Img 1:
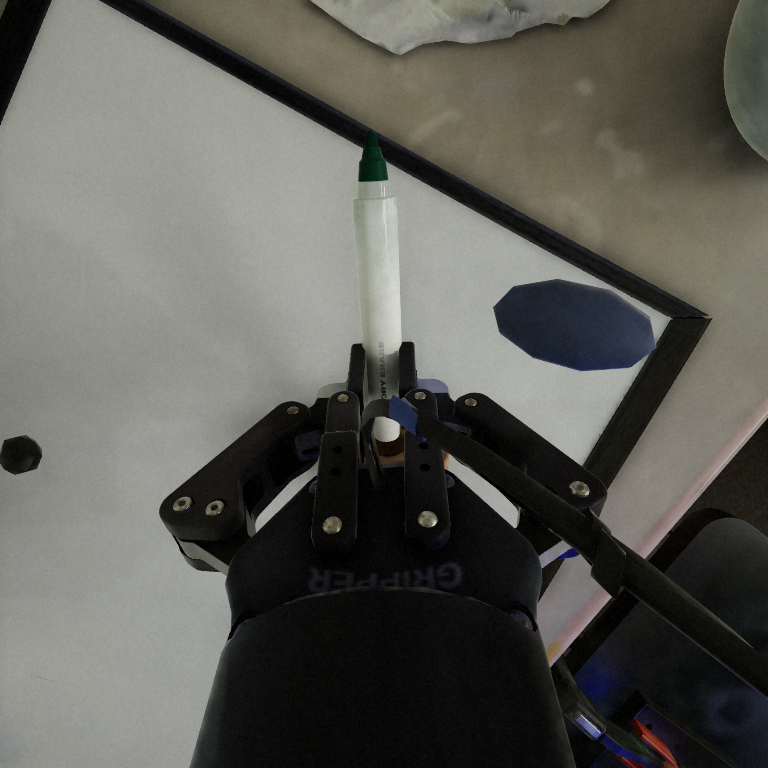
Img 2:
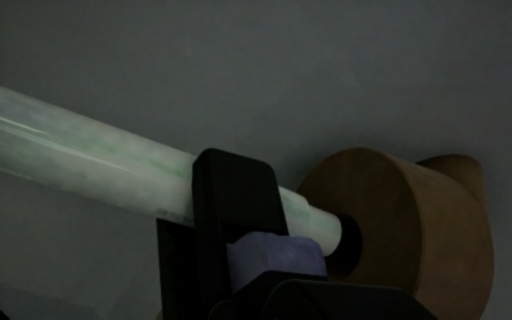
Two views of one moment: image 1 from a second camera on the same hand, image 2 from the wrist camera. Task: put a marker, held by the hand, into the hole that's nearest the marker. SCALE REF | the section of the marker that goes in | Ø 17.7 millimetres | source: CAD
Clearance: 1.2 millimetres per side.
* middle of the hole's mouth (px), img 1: (388, 442)
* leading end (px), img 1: (386, 435)
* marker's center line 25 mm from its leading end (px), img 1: (384, 392)
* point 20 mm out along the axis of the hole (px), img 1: (386, 411)
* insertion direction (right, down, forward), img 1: [0.05, 0.82, 0.56]
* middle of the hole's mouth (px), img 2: (337, 246)
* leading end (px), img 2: (328, 235)
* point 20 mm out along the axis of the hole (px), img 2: (284, 235)
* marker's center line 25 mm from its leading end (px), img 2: (260, 213)
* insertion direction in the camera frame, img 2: [0.83, 0.24, 0.51]
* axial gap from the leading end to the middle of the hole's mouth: 2.2 mm
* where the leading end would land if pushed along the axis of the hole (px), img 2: (334, 237)
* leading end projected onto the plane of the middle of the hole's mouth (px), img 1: (386, 438)
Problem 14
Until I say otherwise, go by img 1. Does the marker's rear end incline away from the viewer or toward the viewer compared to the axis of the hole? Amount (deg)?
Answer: 6° away
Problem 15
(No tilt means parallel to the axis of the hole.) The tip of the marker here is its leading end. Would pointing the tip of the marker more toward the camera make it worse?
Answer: Yes
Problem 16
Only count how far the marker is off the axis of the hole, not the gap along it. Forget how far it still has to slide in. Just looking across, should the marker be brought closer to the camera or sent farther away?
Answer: closer
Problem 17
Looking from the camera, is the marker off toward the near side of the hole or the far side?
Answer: Far side
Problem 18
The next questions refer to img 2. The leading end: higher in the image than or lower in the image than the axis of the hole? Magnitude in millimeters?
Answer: 2.4 mm higher
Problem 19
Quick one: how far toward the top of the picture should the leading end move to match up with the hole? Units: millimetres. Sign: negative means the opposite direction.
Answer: -2.4
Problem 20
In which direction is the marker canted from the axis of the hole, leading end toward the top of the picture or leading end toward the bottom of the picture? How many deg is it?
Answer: 5° down
